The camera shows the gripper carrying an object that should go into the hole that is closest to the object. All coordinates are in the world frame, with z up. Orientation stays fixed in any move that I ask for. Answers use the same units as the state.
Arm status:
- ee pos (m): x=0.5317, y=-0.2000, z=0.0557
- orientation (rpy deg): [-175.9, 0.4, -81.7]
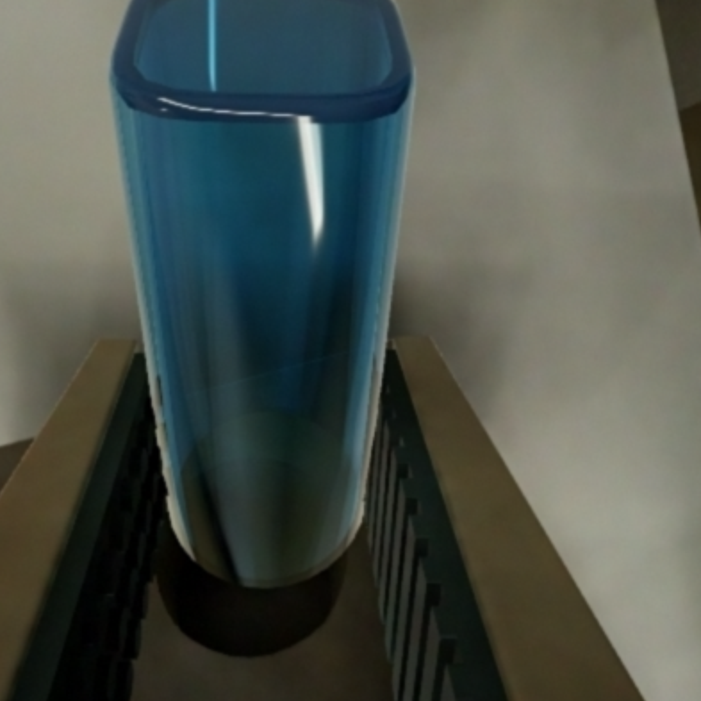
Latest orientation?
[-175.9, 0.4, -81.7]
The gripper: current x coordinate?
0.5317 m
